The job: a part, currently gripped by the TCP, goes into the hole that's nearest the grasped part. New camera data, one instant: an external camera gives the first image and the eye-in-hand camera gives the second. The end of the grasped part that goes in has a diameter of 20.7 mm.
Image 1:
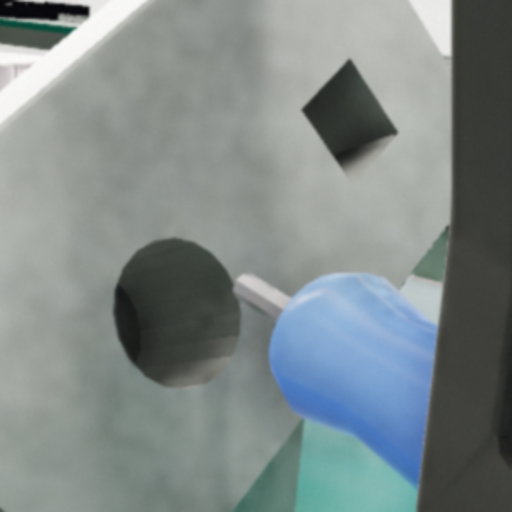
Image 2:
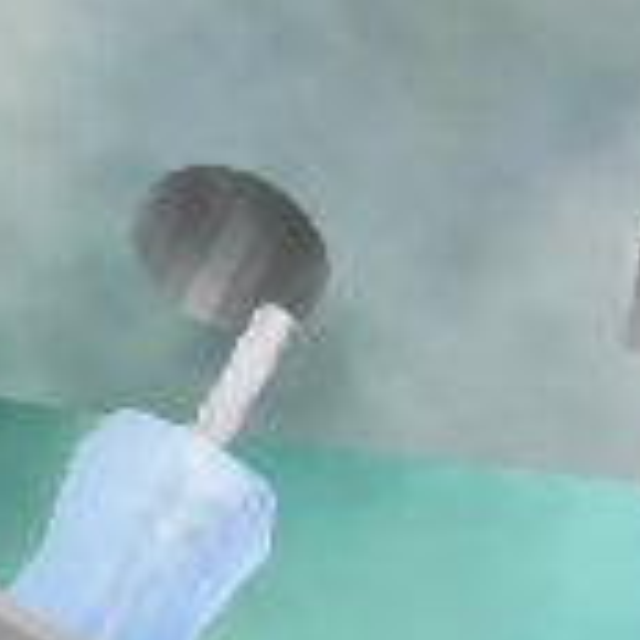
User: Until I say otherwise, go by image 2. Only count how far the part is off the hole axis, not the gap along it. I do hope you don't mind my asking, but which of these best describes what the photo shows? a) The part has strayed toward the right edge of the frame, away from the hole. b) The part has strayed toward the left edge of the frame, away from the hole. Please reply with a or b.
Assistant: a
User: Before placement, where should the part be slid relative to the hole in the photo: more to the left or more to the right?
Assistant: It should be slid more to the left.
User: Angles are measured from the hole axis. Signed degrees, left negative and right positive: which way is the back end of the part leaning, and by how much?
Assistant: -2°
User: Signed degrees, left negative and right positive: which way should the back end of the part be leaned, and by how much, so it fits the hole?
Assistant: +2°
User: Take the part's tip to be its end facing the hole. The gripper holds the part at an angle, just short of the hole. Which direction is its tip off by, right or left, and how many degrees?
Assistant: Right, 2 degrees
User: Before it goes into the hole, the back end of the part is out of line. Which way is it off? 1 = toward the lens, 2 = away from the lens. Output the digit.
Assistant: 2
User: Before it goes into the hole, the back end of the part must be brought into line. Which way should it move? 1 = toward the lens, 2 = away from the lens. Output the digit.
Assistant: 1
